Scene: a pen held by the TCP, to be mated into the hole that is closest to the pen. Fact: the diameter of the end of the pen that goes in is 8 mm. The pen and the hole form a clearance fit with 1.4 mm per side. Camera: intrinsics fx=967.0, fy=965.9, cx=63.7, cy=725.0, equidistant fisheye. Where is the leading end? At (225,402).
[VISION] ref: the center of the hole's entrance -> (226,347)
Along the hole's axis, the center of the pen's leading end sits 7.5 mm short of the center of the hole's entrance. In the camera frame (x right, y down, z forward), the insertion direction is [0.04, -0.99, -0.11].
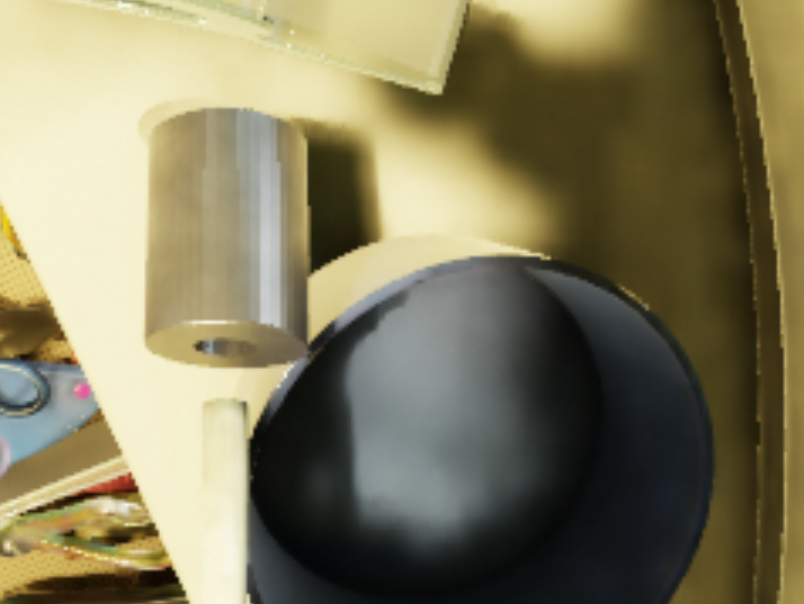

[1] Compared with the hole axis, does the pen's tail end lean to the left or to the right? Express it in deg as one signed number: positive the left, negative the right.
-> -1

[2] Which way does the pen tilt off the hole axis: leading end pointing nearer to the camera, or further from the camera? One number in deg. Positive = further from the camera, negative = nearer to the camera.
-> -2

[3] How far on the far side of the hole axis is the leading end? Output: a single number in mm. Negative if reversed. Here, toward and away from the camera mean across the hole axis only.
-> 8.5

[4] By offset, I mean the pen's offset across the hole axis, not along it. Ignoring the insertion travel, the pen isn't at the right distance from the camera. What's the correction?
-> Bring it closer to the camera.
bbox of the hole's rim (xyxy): [193, 338, 258, 356]
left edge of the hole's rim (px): (193,346)
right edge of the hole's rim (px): (258,349)
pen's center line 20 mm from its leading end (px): (224,516)
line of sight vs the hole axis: 74°
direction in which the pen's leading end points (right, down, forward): [0.01, -0.99, -0.15]
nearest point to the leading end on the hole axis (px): (225,390)
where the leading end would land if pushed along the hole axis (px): (225,361)
